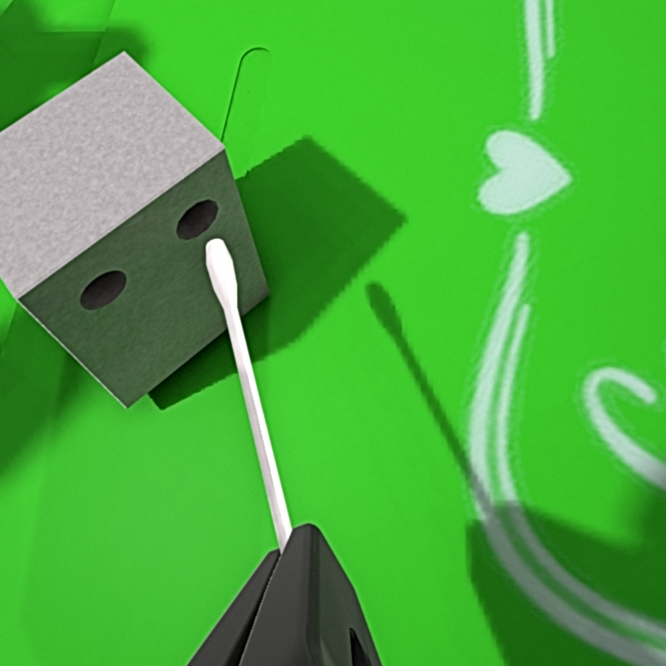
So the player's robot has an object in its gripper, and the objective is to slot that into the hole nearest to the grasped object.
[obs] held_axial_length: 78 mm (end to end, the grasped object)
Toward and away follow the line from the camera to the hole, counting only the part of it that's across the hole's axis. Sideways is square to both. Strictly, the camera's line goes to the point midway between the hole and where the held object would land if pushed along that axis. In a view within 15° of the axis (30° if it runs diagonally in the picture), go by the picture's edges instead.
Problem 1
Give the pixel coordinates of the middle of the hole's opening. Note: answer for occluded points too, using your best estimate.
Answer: (197, 220)
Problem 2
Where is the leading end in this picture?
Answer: (213, 239)
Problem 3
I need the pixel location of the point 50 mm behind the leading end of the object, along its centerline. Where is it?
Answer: (277, 503)
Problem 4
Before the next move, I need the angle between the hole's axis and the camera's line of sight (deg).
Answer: 57.4°
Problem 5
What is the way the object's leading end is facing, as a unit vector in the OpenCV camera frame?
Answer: [-0.22, -0.75, 0.62]
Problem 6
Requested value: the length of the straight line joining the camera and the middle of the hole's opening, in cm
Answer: 14.0 cm
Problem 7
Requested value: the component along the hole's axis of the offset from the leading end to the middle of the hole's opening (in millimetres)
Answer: 6.2 mm
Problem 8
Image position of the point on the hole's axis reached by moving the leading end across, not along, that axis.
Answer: (215, 239)
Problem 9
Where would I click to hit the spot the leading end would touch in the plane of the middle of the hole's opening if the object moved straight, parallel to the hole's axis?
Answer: (195, 219)
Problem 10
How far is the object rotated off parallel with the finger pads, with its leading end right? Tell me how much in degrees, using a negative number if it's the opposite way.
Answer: -0.6
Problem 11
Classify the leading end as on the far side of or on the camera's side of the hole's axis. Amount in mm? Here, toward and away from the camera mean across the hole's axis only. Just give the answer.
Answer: camera's side, 0.5 mm
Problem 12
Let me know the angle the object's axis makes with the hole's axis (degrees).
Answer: 25.1°
